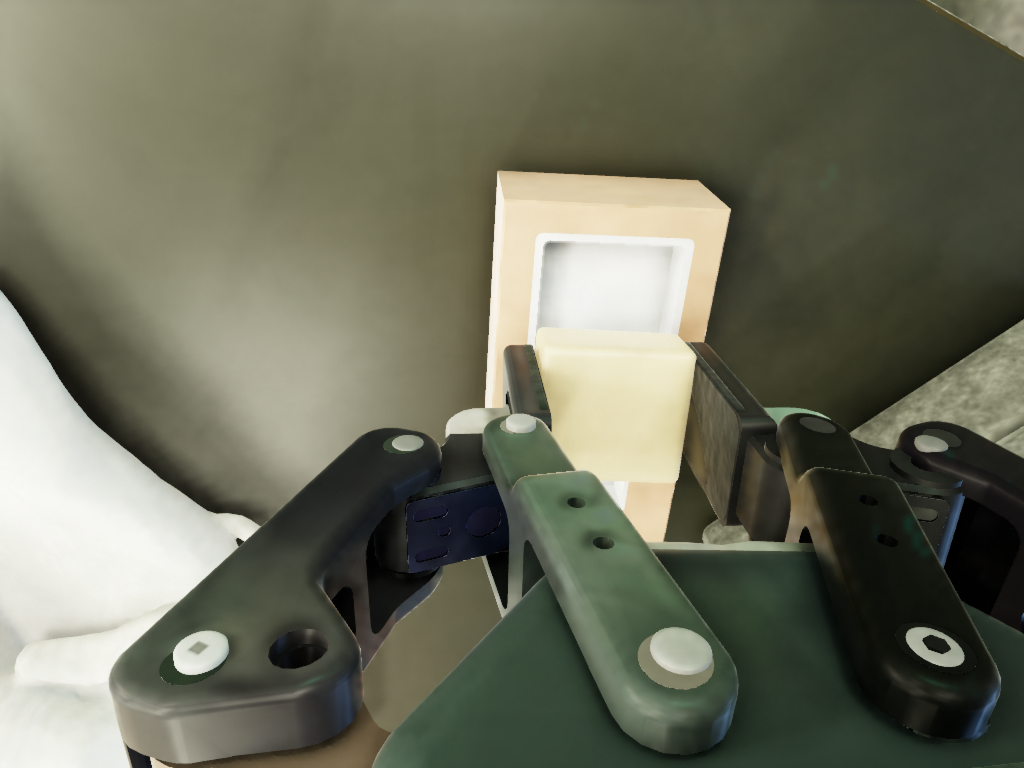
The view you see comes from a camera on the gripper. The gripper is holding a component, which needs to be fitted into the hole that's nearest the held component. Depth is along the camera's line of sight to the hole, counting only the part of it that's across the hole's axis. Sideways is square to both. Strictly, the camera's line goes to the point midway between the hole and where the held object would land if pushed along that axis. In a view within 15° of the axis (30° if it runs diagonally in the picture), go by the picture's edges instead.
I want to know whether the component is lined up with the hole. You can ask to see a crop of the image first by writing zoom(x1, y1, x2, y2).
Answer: zoom(410, 110, 820, 520)
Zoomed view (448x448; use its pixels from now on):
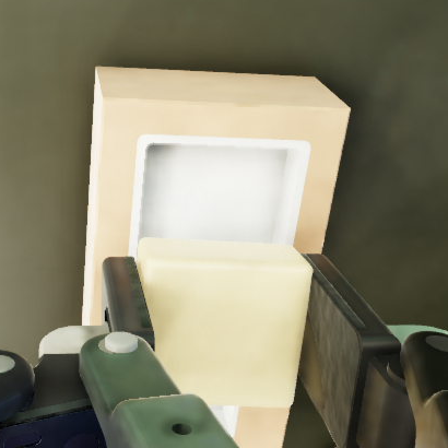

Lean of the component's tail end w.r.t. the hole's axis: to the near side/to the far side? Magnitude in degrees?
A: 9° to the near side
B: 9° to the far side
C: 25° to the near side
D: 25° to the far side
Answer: A
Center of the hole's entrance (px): [215, 214]
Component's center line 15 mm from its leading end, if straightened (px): [221, 346]
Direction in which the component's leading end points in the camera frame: [-0.06, -0.34, 0.94]
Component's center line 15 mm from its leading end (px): [221, 335]
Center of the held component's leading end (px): [208, 308]

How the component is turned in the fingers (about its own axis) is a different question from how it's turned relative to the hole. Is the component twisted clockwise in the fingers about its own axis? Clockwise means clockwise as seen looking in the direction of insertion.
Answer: Yes
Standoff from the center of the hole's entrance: 17 mm
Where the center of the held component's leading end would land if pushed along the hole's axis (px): [196, 272]

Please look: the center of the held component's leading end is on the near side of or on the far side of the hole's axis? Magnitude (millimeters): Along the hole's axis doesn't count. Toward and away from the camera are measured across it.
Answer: Far side, 12 mm

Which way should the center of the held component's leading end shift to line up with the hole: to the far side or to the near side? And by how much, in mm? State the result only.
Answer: Near side, 12 mm
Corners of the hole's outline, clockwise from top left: [146, 142], [302, 148], [278, 280], [134, 276]
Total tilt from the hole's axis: 9°
